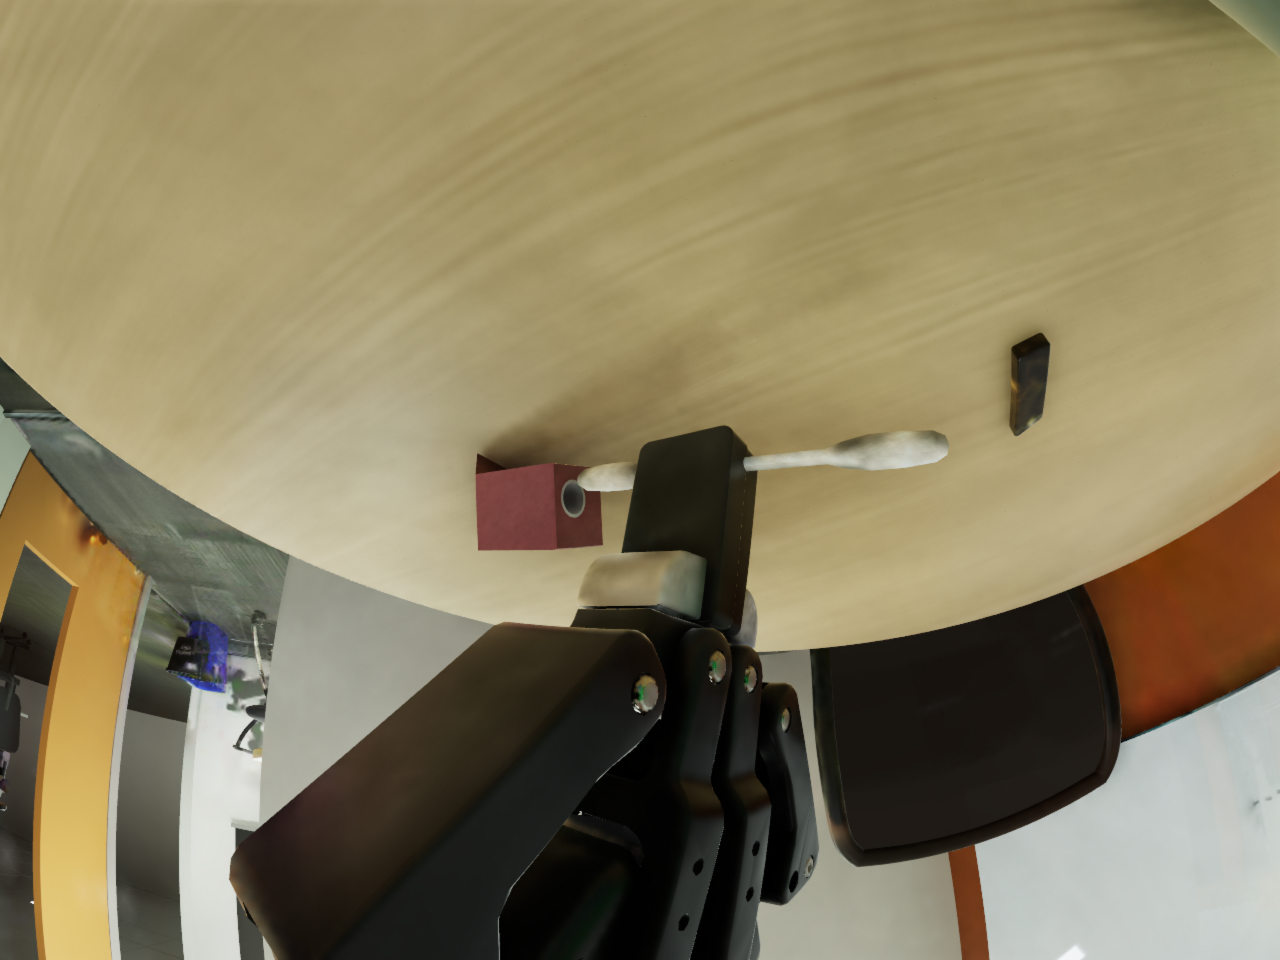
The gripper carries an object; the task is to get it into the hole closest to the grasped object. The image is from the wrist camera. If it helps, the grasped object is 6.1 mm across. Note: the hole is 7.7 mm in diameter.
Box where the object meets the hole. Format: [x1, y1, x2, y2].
[530, 420, 660, 550]
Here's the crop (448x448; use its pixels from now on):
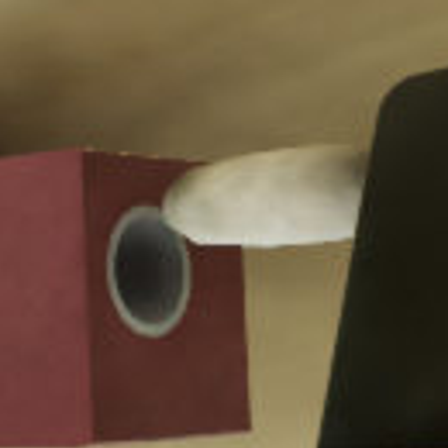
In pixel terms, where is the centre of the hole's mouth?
(150, 270)
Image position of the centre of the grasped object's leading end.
(174, 207)
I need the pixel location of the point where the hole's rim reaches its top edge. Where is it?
(144, 216)
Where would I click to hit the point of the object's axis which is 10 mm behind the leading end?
(284, 197)
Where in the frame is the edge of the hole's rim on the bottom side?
(155, 325)
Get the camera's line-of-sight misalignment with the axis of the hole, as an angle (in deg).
51
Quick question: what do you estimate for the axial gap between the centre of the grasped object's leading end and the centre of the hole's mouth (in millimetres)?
5
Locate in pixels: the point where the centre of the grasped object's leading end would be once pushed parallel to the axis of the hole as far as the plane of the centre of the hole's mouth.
(121, 214)
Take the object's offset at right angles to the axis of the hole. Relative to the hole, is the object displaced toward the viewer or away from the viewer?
Toward the viewer
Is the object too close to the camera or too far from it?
Too close
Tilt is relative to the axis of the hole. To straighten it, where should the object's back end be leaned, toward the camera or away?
It should be leaned away from the camera.
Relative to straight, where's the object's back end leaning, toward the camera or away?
It's leaning toward the camera.
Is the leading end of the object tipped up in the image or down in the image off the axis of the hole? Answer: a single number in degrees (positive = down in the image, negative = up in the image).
-1
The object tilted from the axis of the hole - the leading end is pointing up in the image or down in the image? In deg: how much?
1 degree up
